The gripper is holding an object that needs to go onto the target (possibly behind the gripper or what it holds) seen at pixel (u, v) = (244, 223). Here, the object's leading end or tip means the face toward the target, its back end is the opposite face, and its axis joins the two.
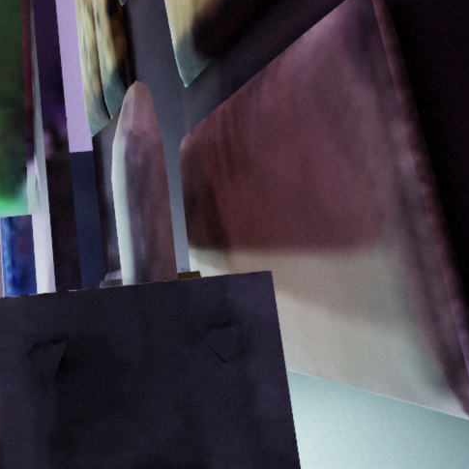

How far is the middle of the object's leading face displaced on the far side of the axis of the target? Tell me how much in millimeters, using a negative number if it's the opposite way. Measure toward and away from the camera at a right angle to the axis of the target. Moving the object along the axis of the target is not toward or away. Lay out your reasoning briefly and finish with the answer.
Leading end at (168, 229), target at (244, 223)
Gap along the axis ≈ 25.1 mm
Pushed straight on, it lands at (235, 222)
Its miss has a component of 8.9 px further from the camera
Scale that way ≈ 1.09 px/mm
Offset = 8.9 / 1.09 = 8.2 mm
Final answer: 8.2
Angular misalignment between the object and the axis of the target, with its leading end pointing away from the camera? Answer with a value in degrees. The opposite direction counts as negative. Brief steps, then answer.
If it were straight, the object would be seen about 74° from end-on
It's seen about 89° from end-on
Its back end leans 89 - 74 = 15° further from the camera, so its leading end points nearer to the camera
Final answer: -15
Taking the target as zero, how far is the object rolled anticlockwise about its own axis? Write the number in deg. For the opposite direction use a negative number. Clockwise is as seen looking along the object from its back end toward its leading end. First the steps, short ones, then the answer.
Across its leading end, its midline runs from (155, 99) to (181, 355)
Matched to the target, that would run from (154, 103) to (184, 372)
So it's rolled about 21° clockwise
Final answer: -21
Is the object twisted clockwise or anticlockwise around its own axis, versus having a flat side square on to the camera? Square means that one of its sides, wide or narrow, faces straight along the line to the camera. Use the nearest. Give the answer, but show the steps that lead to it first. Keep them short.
Across its leading end, its midline runs from (155, 99) to (181, 355)
Square to the camera, that would run from (154, 101) to (183, 370)
So it's rolled about 18° clockwise
Final answer: Clockwise
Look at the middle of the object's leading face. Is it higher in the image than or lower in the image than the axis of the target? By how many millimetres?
Higher, 0.6 mm
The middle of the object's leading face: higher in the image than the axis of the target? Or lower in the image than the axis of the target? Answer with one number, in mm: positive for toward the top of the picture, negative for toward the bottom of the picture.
0.6
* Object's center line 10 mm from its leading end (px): (140, 232)
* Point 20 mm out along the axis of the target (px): (189, 229)
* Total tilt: 15°
